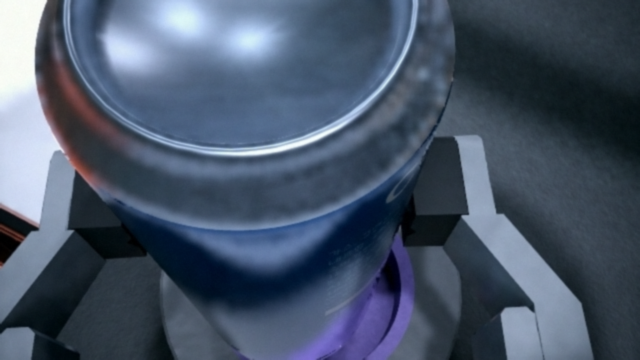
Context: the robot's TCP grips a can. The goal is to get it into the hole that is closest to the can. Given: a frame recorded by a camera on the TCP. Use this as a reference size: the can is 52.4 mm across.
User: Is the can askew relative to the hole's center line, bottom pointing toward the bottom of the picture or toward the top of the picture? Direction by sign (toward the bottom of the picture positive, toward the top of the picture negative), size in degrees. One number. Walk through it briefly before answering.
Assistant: Bottom at x=288, y=283
50 mm back along its center line: x=279, y=231
If it were straight, that would be at x=297, y=236
The difference has a component of 3.9 px toward the top of the picture
At about 3.98 px/mm, that's 3.9 / 3.98 = 1.0 mm
Its back end leans asin(1.0 / 50) = 1° that way, so its bottom points toward the bottom of the picture
Answer: 1
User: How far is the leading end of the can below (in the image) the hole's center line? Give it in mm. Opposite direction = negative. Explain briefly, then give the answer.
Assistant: Bottom at x=288, y=283, hole at x=314, y=281
Gap along the axis ≈ 3.6 mm
Pushed straight in, it lands at x=287, y=285
Its miss has a component of 4.8 px toward the bottom of the picture
Scale that way ≈ 3.06 px/mm
Offset = 4.8 / 3.06 = 1.6 mm
Answer: 1.6
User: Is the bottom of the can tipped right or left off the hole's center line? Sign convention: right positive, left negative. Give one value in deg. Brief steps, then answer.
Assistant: Bottom at x=288, y=283
50 mm back along its center line: x=279, y=231
If it were straight, that would be at x=297, y=236
The difference has a component of 18.0 px left
At about 4.15 px/mm, that's 18.0 / 4.15 = 4.3 mm
Its back end leans asin(4.3 / 50) = 5° that way, so its bottom points right
Answer: 5
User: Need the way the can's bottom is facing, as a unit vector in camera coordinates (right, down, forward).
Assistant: [-0.01, 0.40, 0.92]
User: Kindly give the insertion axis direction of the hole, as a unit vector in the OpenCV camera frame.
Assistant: [-0.09, 0.38, 0.92]
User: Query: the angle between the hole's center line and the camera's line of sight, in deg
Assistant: 14
